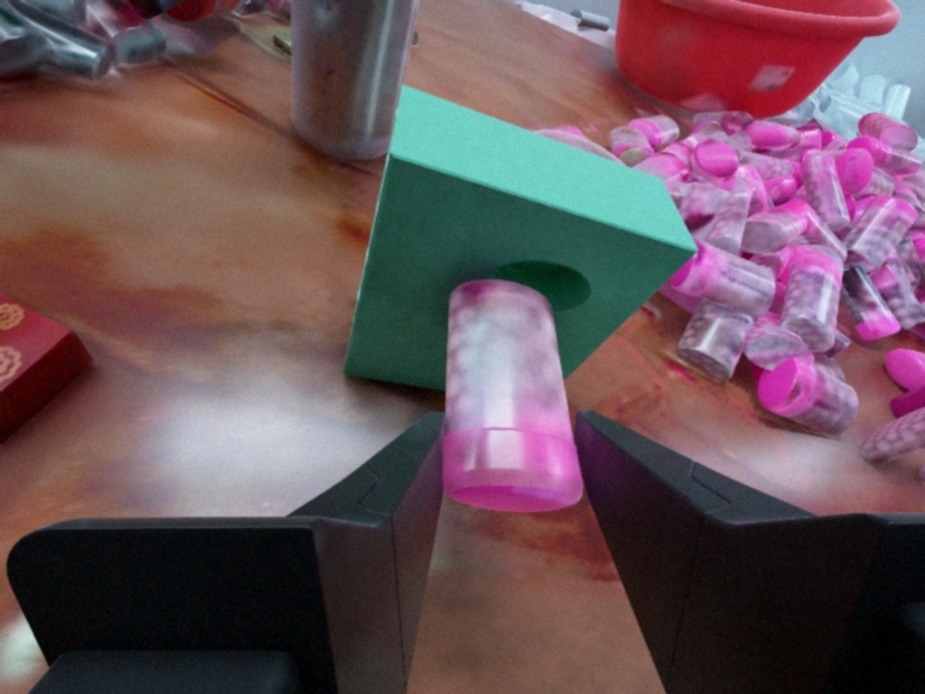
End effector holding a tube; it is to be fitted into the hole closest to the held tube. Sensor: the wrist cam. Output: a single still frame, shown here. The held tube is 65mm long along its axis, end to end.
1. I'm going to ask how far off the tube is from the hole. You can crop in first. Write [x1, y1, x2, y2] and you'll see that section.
[340, 220, 710, 590]
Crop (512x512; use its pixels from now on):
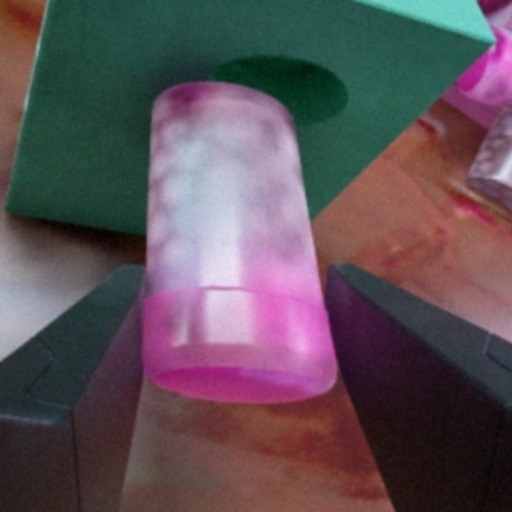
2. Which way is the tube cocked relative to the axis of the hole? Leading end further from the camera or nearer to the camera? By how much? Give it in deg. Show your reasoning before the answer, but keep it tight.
If it were straight, the tube would be seen about 48° from end-on
It's seen about 49° from end-on
Its back end leans 49 - 48 = 1° further from the camera, so its leading end points nearer to the camera
=> Nearer, 1 deg
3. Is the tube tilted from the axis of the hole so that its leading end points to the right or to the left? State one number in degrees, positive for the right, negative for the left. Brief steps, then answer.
Leading end at (226, 111)
50 mm back along its center line: (239, 311)
If it were straight, that would be at (244, 308)
The difference has a component of 5.5 px to the left
At about 5.3 px/mm, that's 5.5 / 5.3 = 1.0 mm
Its back end leans asin(1.0 / 50) = 1° that way, so its leading end points to the right
=> 1
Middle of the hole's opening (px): (280, 90)
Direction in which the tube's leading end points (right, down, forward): [0.01, -0.82, 0.57]
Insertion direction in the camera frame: [-0.01, -0.81, 0.59]
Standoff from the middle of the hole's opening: 5.0 mm
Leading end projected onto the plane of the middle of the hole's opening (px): (224, 95)
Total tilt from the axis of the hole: 2 deg
